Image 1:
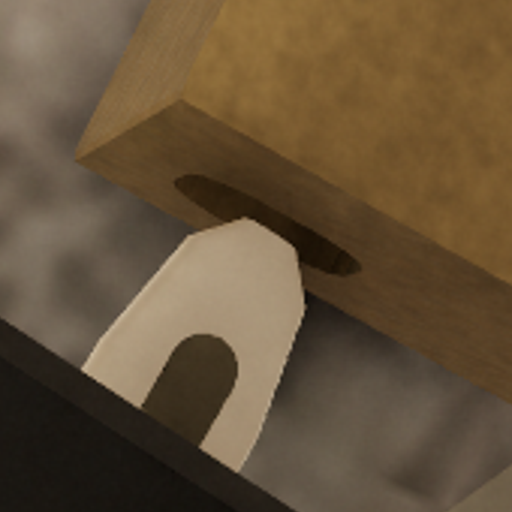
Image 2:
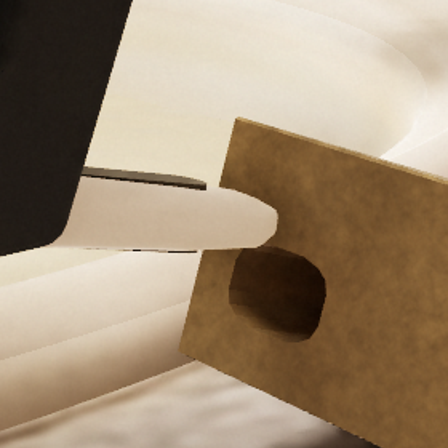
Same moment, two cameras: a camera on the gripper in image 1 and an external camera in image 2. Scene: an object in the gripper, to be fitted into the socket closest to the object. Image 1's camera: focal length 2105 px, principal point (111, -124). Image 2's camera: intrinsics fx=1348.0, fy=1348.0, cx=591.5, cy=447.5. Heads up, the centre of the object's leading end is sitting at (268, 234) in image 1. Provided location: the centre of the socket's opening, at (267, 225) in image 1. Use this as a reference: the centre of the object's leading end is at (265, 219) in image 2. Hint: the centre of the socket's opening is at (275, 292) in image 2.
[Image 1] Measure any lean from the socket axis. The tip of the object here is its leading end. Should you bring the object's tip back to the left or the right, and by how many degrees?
The left, 6°
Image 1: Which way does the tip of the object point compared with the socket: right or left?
Right
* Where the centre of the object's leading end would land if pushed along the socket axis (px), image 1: (283, 202)
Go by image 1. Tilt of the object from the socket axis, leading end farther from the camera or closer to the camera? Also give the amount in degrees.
6 deg closer
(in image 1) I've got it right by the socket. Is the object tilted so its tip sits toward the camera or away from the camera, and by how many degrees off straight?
Tip toward the camera, 6°
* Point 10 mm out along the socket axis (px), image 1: (209, 352)
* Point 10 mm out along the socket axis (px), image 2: (200, 280)
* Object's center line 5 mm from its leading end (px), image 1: (231, 297)
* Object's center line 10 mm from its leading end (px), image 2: (181, 214)
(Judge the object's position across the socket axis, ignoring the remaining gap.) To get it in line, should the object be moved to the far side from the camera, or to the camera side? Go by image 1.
To the far side from the camera, 7.3 mm.
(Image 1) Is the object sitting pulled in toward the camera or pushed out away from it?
Pulled in toward the camera, 7.3 mm.
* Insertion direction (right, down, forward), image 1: [0.43, -0.82, 0.37]
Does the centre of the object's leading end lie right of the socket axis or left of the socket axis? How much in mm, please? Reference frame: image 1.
0.4 mm right
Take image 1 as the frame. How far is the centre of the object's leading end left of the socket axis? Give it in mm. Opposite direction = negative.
-0.4
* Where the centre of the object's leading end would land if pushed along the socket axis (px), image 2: (283, 223)
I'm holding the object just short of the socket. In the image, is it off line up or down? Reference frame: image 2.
up
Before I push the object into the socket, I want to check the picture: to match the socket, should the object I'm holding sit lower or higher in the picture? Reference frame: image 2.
lower
